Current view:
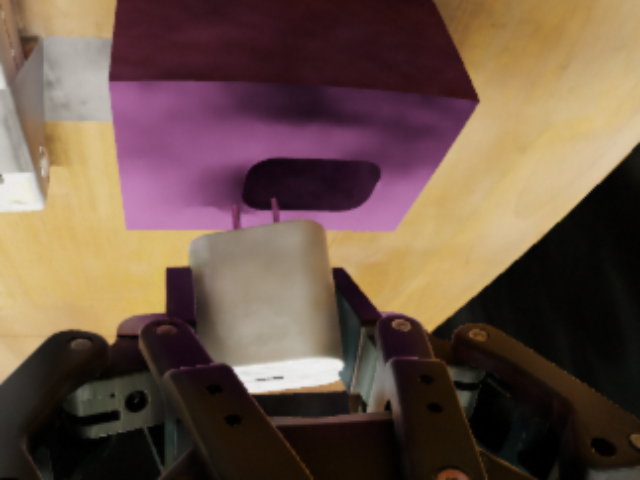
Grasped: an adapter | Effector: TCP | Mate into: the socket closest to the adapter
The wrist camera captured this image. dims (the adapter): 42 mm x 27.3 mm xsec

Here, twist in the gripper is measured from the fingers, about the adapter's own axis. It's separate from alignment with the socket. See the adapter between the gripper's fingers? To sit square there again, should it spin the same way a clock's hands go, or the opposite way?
It should spin the same way as a clock's hands, by 20°.

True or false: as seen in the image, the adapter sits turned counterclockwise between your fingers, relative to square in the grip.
True

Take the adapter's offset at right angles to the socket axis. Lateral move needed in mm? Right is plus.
19.2 mm

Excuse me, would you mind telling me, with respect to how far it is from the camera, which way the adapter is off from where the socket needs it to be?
Too near the camera

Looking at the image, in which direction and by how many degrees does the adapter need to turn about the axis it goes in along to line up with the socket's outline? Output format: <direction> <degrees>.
clockwise 19
